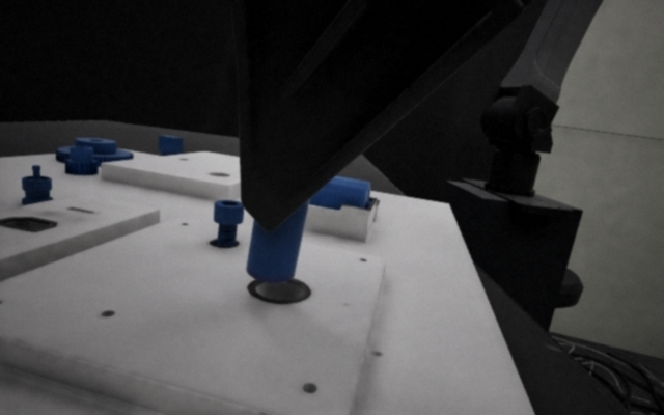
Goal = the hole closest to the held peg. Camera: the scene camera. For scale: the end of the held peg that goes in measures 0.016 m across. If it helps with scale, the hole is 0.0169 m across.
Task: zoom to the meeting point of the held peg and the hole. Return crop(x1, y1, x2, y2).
crop(180, 220, 350, 390)
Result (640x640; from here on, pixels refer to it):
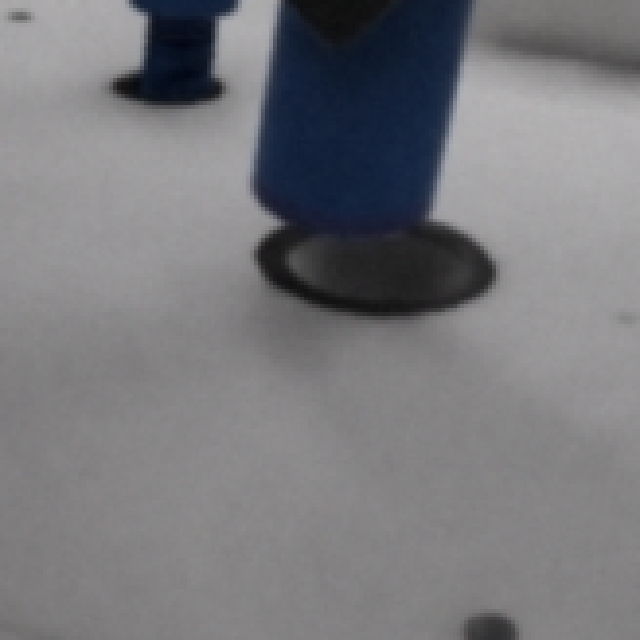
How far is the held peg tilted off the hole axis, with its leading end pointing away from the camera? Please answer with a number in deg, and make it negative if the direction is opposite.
4.5
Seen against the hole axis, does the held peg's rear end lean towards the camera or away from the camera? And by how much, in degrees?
4.5 degrees towards
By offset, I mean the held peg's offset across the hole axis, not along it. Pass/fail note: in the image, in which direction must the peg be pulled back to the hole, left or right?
Right
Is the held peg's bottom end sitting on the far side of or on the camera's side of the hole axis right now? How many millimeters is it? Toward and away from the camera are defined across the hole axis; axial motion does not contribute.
7.2 mm to the camera's side
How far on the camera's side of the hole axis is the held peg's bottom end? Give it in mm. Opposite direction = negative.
7.2
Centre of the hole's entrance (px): (378, 259)
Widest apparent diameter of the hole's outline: 183 px
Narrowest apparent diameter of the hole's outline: 81 px
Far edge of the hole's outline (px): (381, 220)
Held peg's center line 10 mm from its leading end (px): (360, 91)
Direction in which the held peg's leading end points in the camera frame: [-0.20, 0.94, 0.29]
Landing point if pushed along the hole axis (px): (332, 291)
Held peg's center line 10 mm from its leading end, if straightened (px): (353, 87)
